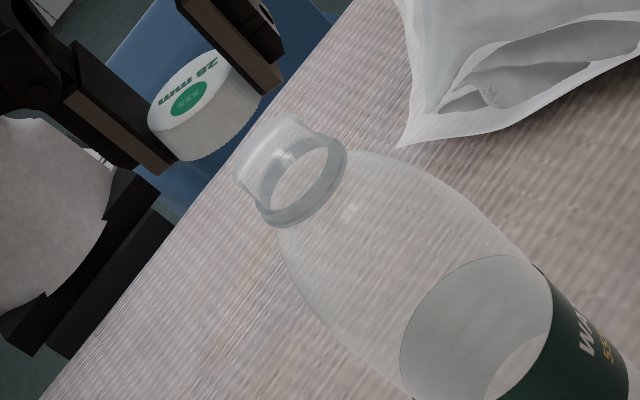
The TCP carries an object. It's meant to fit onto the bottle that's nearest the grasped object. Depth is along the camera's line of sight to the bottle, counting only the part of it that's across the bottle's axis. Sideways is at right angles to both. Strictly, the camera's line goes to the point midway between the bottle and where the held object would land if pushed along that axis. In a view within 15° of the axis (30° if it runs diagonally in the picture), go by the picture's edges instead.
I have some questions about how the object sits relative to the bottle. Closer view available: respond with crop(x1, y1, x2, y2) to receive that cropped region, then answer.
crop(140, 50, 330, 240)
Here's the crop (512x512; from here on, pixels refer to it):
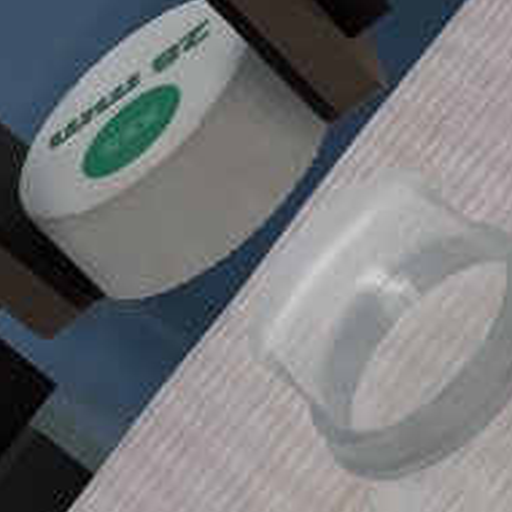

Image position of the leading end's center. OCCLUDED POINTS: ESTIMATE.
[213, 186]

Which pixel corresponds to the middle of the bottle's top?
[339, 267]

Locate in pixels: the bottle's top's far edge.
[297, 230]

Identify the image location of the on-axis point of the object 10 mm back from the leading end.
[149, 118]

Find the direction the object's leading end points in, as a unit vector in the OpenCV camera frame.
[0.59, 0.63, 0.51]

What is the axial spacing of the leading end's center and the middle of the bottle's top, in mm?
17.1

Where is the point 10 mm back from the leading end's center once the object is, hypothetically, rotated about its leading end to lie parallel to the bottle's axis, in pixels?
[144, 124]

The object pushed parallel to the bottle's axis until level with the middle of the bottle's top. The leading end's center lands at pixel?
[324, 286]

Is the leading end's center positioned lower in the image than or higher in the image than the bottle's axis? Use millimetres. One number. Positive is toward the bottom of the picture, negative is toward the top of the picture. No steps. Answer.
+2.5

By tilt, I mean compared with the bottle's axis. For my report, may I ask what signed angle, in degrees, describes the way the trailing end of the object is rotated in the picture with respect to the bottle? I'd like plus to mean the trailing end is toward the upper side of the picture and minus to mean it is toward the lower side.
+4.3°

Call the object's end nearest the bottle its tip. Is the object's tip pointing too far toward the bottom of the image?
Yes
